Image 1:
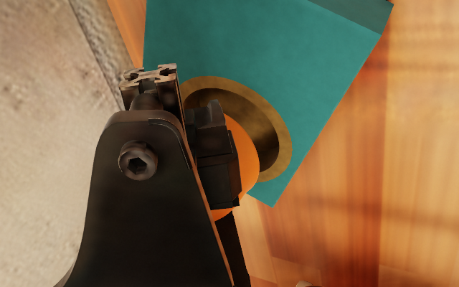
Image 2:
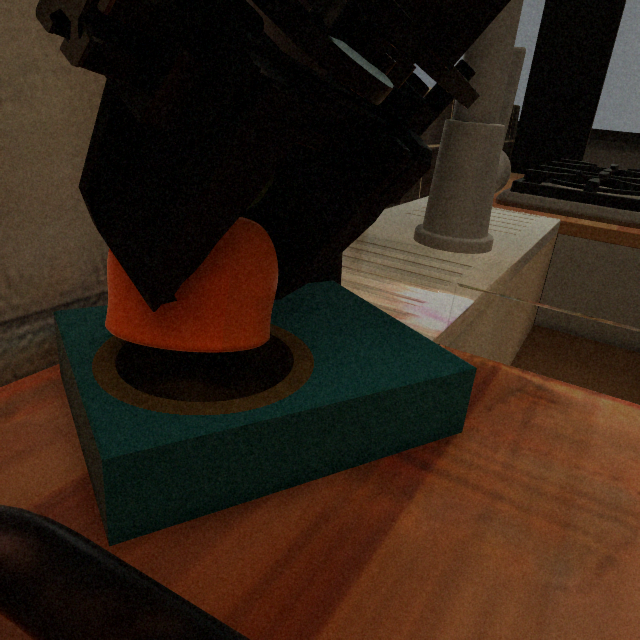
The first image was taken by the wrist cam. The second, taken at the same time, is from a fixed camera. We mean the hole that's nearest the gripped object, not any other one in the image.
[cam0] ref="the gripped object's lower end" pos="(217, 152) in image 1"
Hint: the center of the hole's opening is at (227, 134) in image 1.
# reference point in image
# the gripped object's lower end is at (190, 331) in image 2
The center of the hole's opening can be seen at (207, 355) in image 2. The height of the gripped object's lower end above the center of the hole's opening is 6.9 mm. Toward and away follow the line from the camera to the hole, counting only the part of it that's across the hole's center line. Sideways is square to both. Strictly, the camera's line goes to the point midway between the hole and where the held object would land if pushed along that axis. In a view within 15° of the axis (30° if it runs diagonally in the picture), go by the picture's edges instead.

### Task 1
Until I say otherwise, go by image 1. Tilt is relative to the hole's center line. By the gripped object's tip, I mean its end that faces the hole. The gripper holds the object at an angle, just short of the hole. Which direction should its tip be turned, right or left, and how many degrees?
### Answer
Left, 11.0 degrees
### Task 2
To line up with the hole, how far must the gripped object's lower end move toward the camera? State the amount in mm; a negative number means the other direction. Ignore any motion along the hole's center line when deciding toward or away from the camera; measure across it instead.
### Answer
4.0
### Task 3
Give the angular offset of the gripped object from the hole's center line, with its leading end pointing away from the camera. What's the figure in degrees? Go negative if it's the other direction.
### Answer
6.8
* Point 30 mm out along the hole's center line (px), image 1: (188, 190)
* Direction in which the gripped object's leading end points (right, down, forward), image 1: [0.54, -0.45, 0.72]
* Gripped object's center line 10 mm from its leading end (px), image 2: (194, 289)
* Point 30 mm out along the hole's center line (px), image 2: (207, 233)
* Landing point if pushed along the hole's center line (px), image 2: (190, 358)
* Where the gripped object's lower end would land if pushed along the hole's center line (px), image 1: (225, 141)
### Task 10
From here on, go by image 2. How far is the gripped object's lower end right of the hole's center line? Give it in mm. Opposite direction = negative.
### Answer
-3.9
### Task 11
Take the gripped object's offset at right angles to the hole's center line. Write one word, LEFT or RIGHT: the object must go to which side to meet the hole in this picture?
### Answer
RIGHT
